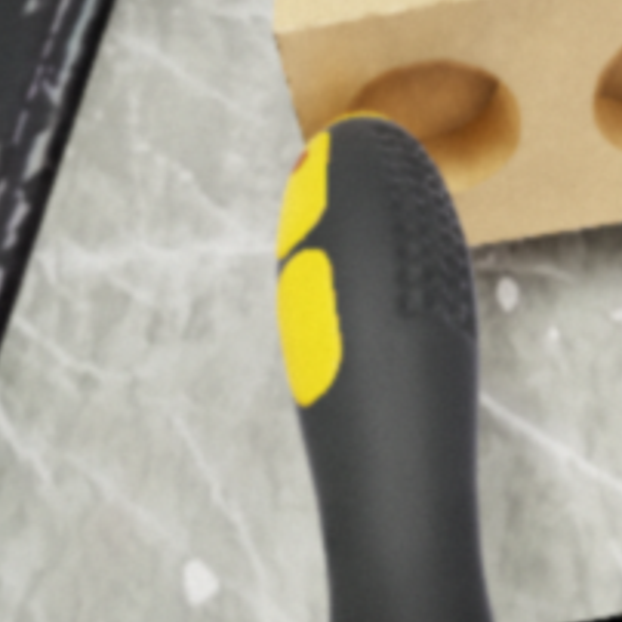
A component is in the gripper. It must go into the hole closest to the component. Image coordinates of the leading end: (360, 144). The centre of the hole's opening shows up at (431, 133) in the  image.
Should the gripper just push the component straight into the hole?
No. Shift the component 14 mm right and 2 mm farther from the camera. Then slide it straight in.
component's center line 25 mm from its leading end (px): (369, 234)
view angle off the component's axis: 39 deg
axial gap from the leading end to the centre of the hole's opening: 3 mm
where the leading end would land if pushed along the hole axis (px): (359, 135)
